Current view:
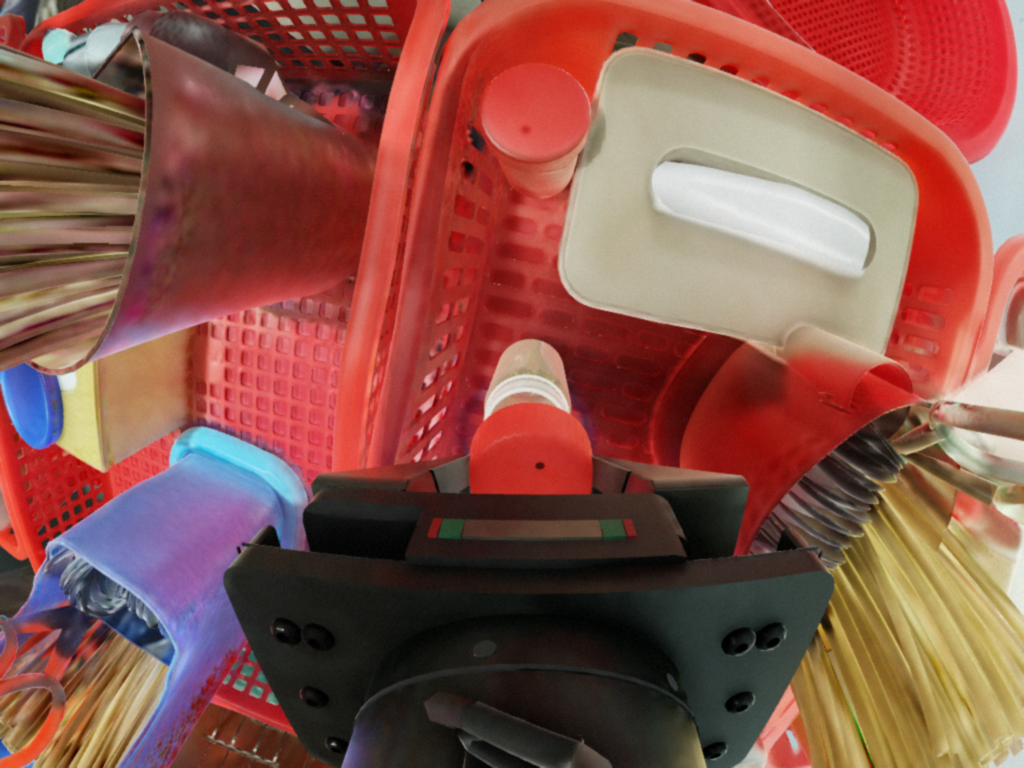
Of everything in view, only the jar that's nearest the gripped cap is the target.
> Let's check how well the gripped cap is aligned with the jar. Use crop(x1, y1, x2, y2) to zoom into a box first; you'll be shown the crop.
crop(460, 360, 660, 560)
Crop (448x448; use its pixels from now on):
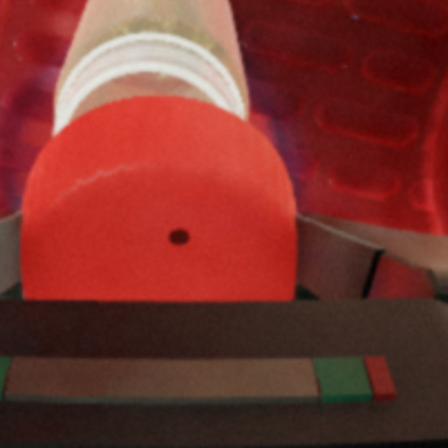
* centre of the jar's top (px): (147, 153)
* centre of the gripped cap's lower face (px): (158, 211)
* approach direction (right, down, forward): [0.06, -0.27, 0.96]
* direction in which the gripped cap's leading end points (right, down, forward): [0.04, -0.46, 0.89]
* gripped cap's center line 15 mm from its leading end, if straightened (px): (156, 253)
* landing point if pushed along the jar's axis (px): (161, 152)
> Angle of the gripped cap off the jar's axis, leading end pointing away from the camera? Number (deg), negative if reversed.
-12
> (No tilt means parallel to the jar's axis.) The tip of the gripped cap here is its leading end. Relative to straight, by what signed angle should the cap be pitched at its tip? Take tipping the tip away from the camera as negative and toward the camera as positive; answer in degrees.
-12°
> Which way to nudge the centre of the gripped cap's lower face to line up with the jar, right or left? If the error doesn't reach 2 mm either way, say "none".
left
